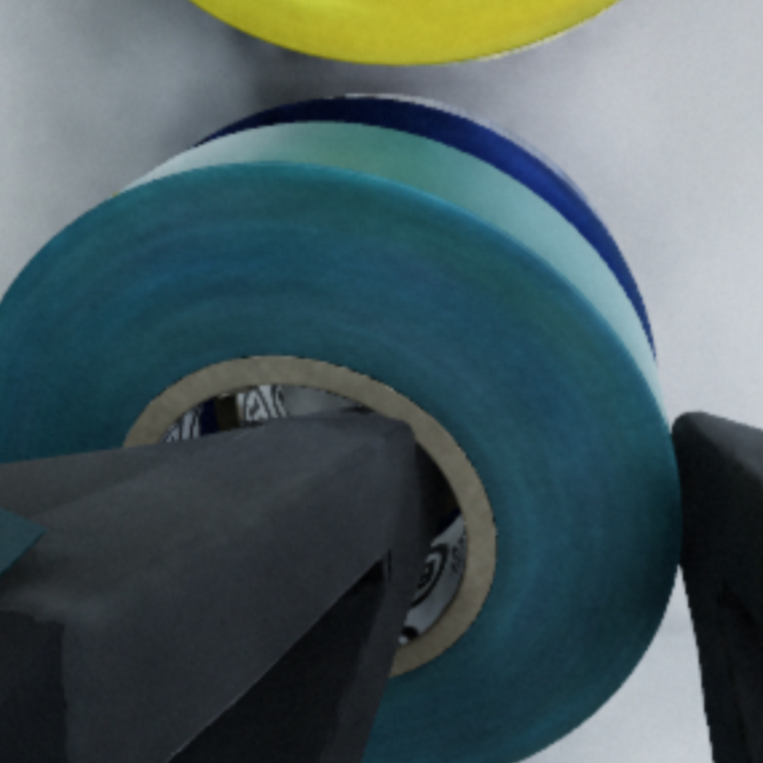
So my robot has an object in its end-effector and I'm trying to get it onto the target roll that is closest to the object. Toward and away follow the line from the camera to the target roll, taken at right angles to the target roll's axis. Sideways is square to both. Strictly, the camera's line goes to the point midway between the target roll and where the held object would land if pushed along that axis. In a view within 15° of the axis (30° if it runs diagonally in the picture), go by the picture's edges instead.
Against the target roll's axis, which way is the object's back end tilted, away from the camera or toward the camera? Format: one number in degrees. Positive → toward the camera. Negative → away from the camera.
-7.7
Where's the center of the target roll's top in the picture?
[355, 402]
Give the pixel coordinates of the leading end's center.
[336, 445]
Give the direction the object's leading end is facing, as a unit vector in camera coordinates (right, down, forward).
[0.09, -0.35, 0.93]
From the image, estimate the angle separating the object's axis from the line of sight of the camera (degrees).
31.2°
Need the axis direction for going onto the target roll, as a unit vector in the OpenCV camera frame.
[0.06, -0.22, 0.97]
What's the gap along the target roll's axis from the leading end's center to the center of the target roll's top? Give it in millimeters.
15.0 mm
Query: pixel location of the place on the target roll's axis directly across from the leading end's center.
[333, 444]
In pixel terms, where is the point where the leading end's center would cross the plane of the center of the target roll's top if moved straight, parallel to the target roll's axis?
[358, 403]
